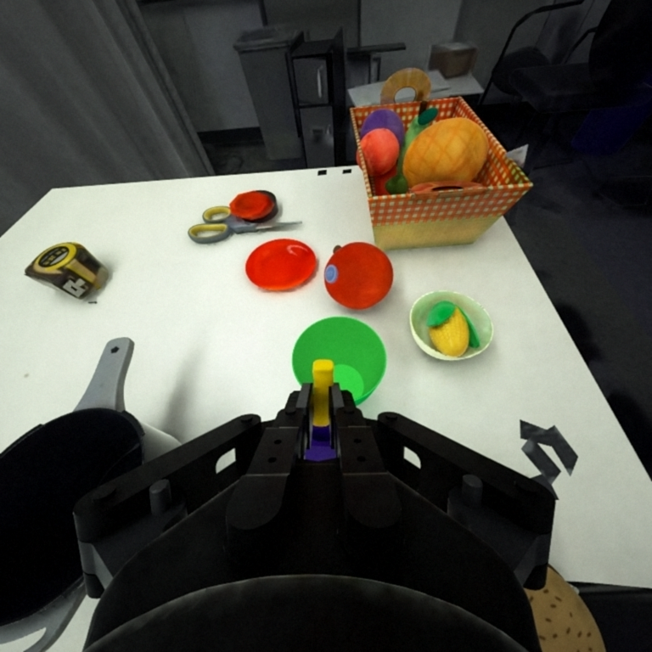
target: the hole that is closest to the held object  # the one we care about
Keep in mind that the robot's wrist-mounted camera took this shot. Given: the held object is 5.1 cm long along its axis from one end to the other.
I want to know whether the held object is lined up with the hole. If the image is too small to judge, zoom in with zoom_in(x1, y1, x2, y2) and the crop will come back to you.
zoom_in(270, 360, 370, 460)
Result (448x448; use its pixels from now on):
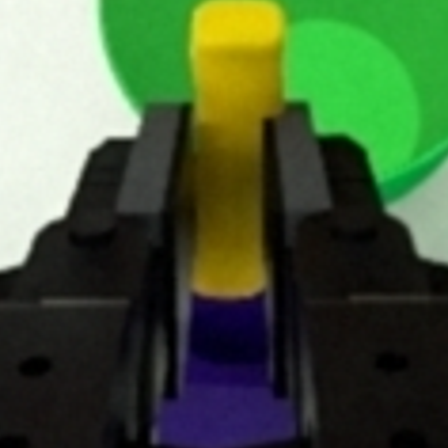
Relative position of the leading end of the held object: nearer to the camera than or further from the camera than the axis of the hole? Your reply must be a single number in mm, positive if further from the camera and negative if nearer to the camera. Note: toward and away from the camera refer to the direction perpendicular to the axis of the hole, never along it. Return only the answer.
0.0
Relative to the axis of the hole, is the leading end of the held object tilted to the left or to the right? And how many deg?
Right, 1°
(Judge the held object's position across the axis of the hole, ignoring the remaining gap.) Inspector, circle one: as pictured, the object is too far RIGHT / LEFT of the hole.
Left
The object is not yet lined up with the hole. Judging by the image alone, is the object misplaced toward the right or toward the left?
Toward the left
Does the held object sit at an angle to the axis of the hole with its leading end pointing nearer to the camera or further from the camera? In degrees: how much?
Further, 5°
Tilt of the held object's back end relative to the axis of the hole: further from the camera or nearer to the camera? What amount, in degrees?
Nearer, 5°
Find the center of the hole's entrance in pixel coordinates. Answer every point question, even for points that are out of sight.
[232, 335]
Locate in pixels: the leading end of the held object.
[227, 274]
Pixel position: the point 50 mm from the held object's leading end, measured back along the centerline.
[237, 27]
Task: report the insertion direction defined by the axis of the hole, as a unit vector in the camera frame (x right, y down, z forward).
[-0.06, 0.89, 0.45]
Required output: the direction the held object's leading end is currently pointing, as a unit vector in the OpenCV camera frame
[-0.04, 0.85, 0.53]
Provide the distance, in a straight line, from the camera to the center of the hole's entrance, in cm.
19.3 cm
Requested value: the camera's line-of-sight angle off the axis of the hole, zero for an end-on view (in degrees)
39°
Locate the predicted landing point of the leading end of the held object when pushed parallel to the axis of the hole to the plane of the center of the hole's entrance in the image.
[222, 334]
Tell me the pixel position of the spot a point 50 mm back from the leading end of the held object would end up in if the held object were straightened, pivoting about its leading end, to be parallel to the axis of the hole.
[248, 6]
